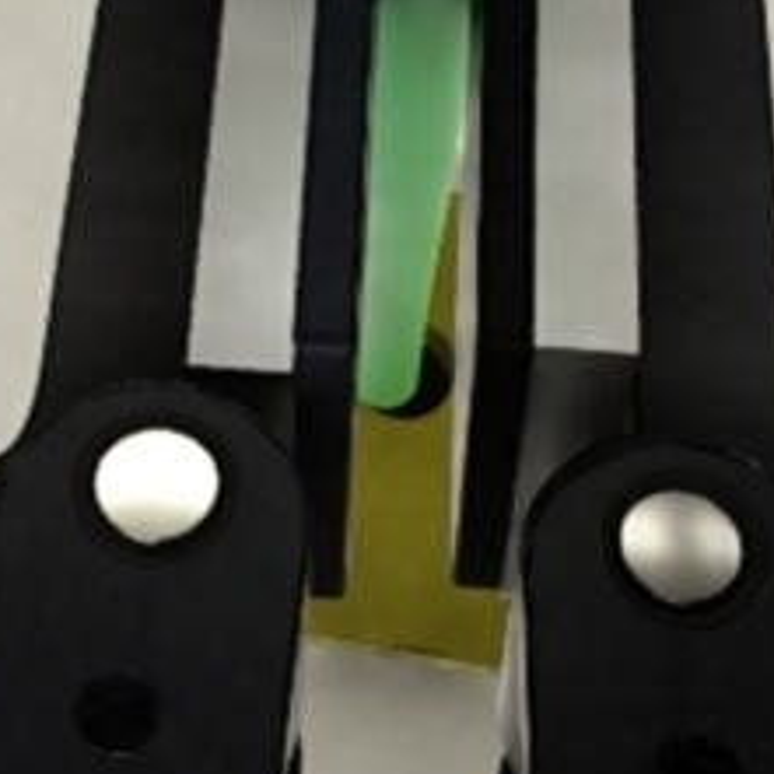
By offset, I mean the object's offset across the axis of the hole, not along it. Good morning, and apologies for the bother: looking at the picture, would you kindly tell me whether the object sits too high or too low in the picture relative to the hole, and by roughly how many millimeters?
Too low, by 4 mm
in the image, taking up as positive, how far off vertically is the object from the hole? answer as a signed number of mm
-4 mm
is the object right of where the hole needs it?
no
